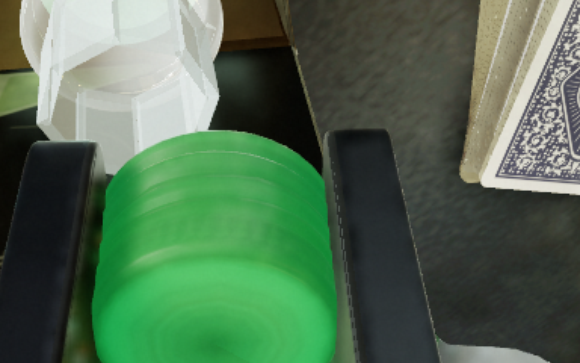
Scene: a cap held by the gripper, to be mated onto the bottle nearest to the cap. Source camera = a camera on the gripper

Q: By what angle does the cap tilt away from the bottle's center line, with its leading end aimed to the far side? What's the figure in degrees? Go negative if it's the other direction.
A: -2
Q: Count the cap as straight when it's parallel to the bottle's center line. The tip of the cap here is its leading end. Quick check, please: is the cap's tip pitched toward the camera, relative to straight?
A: Yes
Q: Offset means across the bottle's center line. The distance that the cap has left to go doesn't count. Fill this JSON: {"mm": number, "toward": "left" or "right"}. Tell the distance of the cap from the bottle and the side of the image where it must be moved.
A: {"mm": 8.7, "toward": "left"}
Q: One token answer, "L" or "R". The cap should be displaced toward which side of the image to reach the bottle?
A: L
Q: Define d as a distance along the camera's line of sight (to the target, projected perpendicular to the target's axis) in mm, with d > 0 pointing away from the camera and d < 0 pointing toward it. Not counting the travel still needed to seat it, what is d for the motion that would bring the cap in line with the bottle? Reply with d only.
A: -9.6
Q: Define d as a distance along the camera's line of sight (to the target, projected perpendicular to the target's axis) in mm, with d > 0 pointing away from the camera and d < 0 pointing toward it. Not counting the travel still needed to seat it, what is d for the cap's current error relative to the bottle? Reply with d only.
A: 9.6
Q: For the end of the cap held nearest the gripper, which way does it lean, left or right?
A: left
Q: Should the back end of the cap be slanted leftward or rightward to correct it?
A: It should be slanted rightward.
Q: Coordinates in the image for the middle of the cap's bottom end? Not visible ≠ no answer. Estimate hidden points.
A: (217, 206)
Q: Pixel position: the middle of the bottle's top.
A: (127, 109)
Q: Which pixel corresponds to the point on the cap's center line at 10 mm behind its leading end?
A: (217, 276)
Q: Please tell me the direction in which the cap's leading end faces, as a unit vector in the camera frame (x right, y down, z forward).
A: [-0.02, -0.59, 0.81]
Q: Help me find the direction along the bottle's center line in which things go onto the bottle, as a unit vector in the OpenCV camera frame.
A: [-0.14, -0.55, 0.83]
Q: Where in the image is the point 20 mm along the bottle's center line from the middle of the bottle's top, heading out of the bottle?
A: (135, 237)
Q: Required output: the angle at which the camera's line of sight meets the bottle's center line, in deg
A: 37
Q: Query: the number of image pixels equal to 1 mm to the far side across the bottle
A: 7.2
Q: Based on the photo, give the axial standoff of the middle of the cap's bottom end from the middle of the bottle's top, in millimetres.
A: 7.0
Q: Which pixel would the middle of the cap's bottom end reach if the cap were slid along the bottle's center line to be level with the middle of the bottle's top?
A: (210, 166)
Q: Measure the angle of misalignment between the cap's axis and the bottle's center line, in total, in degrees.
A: 7
